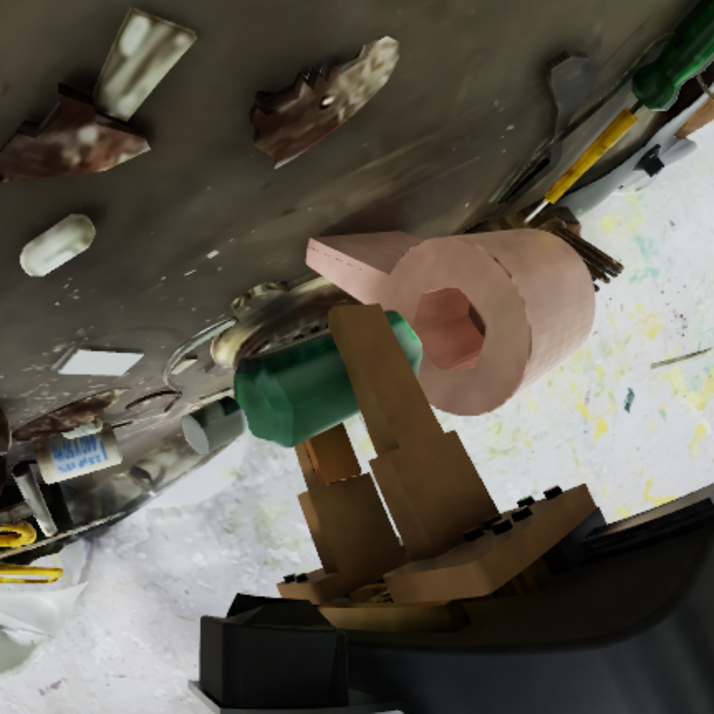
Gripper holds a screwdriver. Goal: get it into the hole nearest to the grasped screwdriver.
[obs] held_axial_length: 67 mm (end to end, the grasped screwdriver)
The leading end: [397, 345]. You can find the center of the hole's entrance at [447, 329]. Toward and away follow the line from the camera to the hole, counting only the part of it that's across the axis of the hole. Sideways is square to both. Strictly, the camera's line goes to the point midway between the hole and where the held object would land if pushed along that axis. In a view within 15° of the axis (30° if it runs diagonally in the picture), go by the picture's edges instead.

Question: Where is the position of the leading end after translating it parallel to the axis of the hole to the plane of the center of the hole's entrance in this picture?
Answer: [452, 326]

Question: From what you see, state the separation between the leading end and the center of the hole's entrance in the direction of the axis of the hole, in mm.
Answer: 27.4 mm

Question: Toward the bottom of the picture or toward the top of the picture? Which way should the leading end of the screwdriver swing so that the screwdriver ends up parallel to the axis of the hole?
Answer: down

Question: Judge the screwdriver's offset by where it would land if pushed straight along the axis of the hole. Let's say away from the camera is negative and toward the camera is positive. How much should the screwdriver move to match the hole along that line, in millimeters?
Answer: -2.6 mm

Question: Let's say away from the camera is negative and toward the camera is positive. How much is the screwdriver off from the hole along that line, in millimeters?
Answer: +2.6 mm
